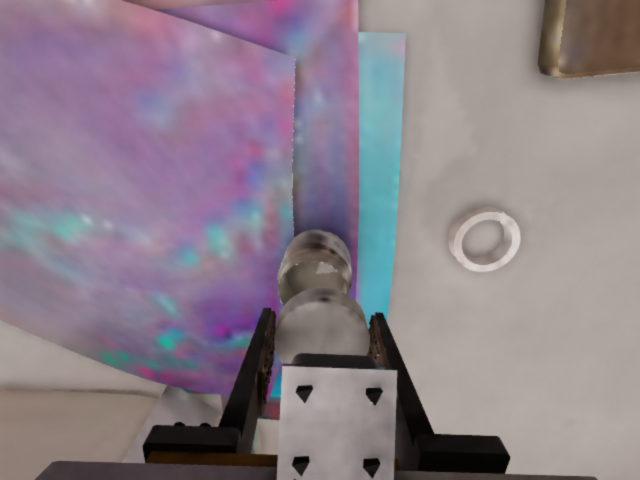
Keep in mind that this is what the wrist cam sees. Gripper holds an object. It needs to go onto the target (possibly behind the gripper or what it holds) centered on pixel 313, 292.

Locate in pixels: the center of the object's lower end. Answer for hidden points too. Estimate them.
(321, 326)

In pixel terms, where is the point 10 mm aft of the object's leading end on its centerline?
(322, 337)

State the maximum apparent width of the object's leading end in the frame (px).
89

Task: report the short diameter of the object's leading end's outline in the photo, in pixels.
76

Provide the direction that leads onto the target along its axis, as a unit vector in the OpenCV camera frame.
[0.05, -0.36, 0.93]

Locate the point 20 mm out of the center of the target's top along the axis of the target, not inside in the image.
(310, 309)

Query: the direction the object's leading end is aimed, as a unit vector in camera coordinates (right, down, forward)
[-0.01, -0.34, 0.94]

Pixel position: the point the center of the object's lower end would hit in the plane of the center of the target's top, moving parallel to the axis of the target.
(324, 297)

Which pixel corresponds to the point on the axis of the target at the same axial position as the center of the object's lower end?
(309, 320)

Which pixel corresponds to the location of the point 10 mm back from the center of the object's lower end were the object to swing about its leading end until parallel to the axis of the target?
(320, 337)

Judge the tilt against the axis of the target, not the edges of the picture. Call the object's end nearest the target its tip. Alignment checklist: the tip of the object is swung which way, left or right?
left

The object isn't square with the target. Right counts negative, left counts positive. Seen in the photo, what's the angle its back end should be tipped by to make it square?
3°

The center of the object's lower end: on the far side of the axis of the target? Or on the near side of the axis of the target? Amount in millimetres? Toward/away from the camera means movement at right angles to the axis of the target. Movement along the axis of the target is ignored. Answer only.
3.3 mm to the far side
